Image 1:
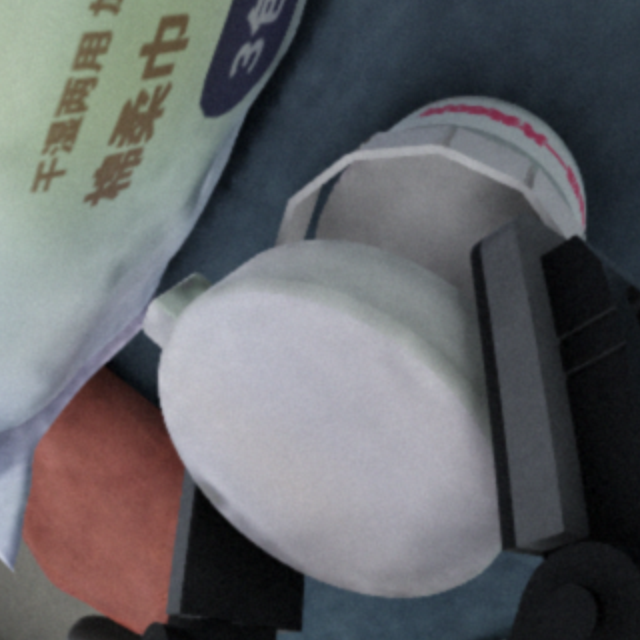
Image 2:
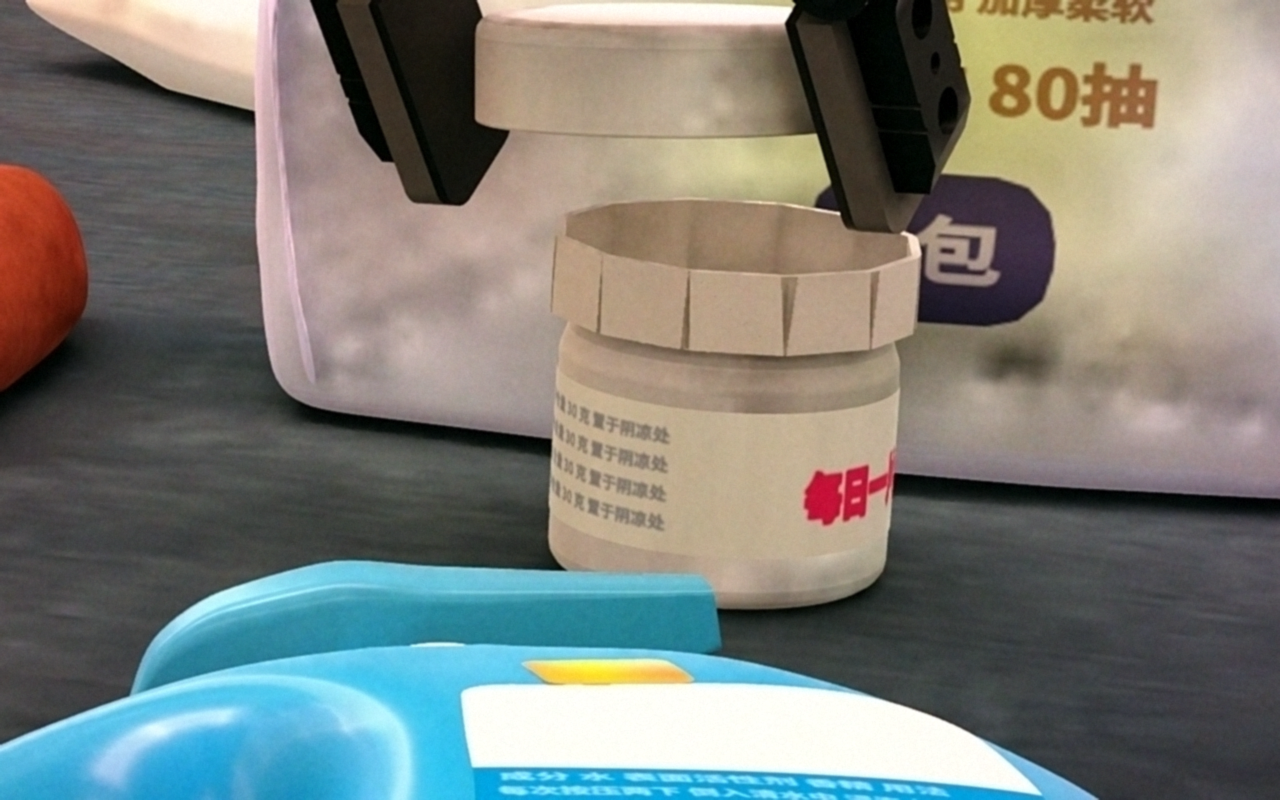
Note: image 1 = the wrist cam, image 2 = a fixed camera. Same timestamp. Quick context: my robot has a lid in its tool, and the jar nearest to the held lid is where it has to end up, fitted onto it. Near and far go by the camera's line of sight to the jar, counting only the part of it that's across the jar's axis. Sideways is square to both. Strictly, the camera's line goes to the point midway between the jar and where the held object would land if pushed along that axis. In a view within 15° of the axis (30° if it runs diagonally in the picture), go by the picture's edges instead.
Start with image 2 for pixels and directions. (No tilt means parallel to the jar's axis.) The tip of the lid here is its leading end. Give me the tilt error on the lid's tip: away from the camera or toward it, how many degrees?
Toward the camera, 6°

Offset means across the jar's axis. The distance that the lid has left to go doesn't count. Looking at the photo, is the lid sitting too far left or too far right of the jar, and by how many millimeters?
Too far left, 10 mm

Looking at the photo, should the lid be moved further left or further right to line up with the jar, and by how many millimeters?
Further right, 10 mm

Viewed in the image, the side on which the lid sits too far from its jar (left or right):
Left

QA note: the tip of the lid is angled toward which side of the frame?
Right

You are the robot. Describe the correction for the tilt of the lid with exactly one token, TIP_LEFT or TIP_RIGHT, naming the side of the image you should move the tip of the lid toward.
TIP_LEFT
